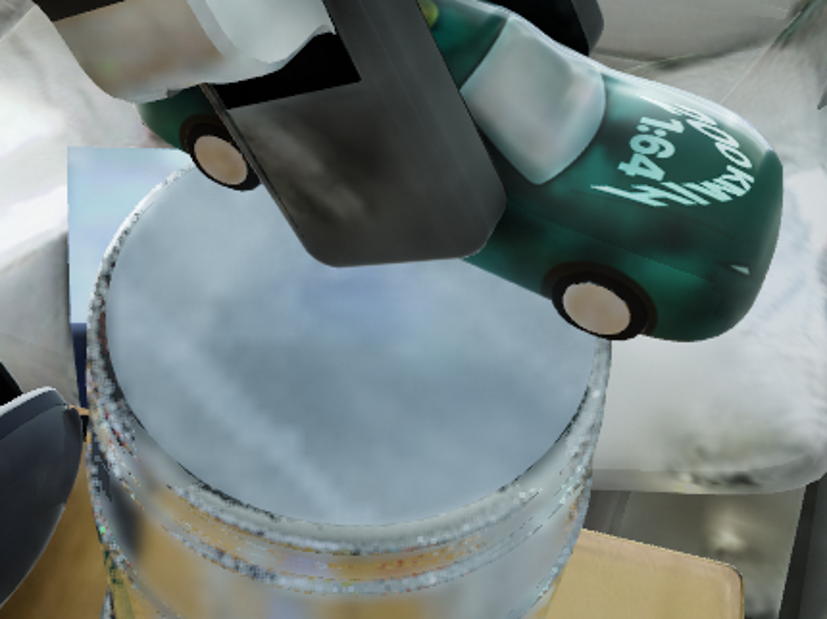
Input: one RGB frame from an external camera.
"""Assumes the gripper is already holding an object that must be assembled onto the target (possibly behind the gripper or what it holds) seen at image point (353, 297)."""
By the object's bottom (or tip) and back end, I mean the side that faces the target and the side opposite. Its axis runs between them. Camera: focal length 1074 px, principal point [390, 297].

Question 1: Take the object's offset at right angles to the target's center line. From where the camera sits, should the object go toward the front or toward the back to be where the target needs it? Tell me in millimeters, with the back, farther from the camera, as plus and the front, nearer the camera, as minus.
-4.0 mm

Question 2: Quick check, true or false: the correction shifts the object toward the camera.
True

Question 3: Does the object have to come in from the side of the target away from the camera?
Yes

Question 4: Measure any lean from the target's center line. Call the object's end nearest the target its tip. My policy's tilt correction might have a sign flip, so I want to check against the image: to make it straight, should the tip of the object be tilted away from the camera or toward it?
The tip should be tilted away from the camera.

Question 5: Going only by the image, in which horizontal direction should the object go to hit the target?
Leftward
